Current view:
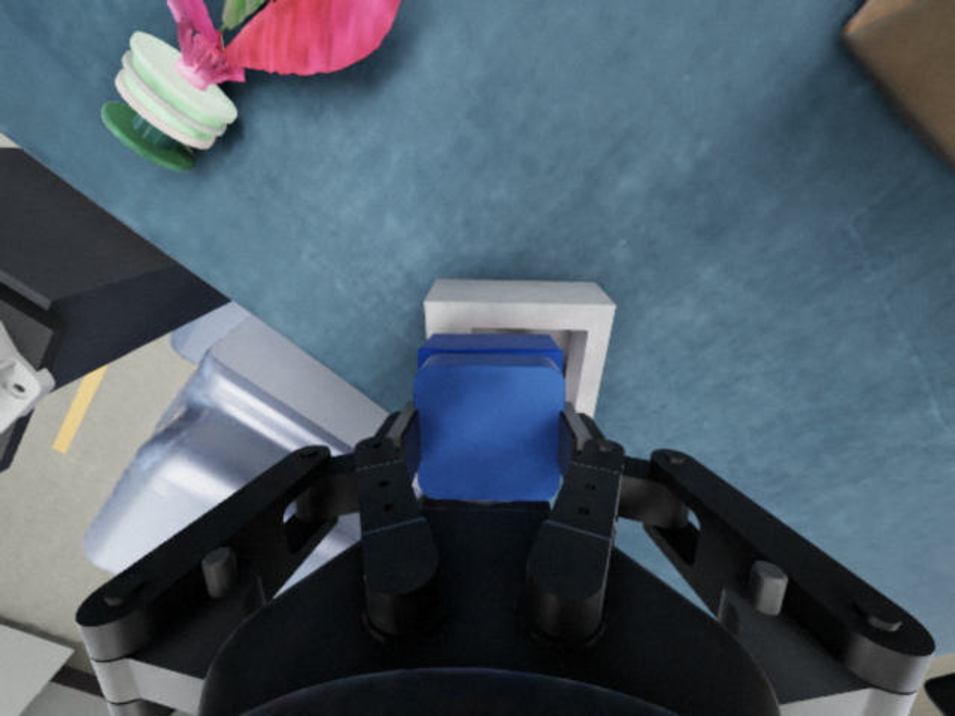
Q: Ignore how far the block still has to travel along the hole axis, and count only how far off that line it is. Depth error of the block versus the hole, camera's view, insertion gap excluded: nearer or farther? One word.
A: nearer
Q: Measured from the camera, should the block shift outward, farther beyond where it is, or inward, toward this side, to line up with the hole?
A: Outward
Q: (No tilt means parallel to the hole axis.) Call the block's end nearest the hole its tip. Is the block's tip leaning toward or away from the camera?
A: It's leaning away from the camera.
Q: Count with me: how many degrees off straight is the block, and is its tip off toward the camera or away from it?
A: 14.0 degrees, away from the camera.
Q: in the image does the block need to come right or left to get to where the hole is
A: right
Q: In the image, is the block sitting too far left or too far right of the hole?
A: Left
